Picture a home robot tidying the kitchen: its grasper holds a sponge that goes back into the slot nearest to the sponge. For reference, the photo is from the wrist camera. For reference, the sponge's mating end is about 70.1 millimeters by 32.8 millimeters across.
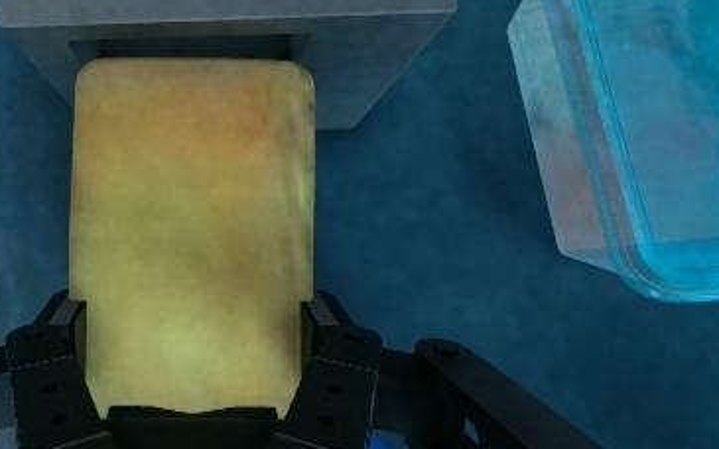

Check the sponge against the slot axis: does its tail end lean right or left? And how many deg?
0°
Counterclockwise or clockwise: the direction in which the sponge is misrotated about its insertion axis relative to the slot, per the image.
clockwise
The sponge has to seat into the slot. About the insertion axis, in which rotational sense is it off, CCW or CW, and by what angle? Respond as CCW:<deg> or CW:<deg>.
CW:4
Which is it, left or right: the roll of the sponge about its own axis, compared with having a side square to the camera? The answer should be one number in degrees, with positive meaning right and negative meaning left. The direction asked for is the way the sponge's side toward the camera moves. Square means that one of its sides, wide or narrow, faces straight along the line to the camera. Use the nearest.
0
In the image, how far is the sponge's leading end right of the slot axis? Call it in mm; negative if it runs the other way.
1
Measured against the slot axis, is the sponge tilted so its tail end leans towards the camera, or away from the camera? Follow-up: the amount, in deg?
4° away
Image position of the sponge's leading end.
(193, 76)
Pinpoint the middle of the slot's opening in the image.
(189, 64)
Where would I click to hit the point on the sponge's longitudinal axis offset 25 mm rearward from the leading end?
(192, 152)
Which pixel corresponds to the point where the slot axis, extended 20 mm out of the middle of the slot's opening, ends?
(189, 123)
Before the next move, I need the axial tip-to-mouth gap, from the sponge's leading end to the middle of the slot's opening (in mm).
4
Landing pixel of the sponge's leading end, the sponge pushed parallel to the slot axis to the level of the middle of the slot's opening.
(193, 63)
